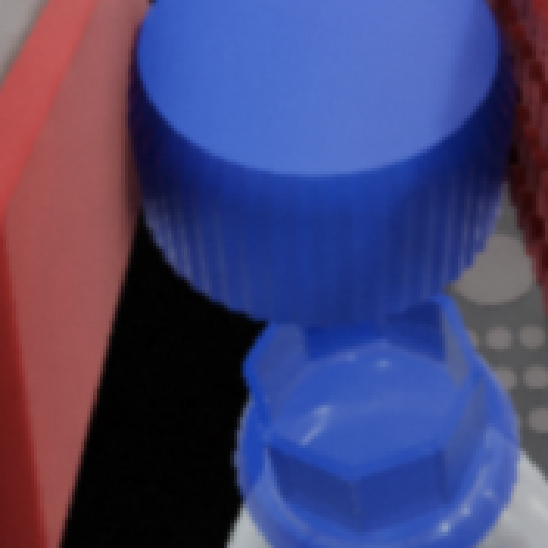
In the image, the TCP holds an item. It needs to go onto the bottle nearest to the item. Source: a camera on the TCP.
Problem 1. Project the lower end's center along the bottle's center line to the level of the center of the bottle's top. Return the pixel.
(360, 369)
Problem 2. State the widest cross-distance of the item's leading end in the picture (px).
360 px
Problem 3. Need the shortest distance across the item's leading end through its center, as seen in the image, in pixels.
276 px
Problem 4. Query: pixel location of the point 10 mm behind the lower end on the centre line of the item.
(320, 94)
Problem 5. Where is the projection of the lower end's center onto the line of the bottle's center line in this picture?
(324, 174)
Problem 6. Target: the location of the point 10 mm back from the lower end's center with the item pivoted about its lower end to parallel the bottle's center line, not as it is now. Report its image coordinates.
(307, 96)
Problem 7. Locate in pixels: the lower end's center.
(323, 176)
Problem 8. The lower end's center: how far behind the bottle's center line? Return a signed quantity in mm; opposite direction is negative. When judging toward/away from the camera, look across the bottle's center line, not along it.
-0.2
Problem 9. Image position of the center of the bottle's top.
(361, 367)
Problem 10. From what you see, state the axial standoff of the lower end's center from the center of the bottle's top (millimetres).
31.2 mm
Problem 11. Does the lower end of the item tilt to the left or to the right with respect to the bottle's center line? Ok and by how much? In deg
Left, 6°
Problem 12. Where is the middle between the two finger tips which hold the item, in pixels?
(318, 23)
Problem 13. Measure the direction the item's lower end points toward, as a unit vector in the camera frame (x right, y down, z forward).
[0.00, 0.68, 0.74]
